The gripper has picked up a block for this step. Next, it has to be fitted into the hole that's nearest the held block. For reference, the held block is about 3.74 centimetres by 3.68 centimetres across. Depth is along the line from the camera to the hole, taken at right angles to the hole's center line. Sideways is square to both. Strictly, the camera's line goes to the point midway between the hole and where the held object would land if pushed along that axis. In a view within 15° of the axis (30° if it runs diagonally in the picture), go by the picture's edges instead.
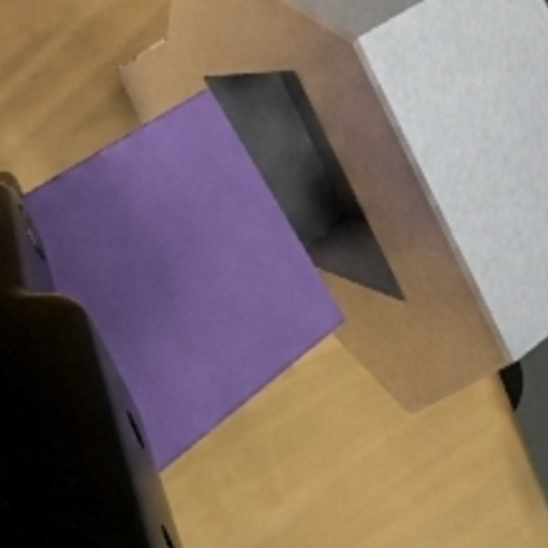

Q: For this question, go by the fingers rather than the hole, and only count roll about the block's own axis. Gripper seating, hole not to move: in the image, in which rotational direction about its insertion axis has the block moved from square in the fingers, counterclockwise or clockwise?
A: Counterclockwise

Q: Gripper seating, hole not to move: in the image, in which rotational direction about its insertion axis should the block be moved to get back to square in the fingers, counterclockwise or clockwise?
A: Clockwise

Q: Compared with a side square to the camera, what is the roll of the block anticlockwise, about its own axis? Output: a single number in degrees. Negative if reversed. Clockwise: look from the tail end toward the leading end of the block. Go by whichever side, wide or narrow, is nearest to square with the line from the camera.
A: -7

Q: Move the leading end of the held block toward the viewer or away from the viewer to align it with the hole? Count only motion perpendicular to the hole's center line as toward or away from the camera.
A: Away

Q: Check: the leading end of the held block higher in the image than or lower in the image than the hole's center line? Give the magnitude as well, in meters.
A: 0.0003 m higher

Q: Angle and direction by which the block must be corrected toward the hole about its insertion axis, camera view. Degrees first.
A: 11° clockwise

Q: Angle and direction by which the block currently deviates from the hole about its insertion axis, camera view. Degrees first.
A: 11° counterclockwise

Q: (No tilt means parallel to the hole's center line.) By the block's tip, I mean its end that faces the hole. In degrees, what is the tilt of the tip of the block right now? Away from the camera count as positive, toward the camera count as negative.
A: +7°

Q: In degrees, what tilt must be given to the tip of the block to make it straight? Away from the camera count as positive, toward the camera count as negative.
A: -7°
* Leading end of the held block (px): (225, 215)
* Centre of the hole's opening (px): (292, 175)
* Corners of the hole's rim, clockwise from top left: (202, 76), (294, 70), (407, 303), (289, 257)
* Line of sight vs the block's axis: 68°
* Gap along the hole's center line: 0.0140 m
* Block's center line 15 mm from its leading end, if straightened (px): (144, 264)
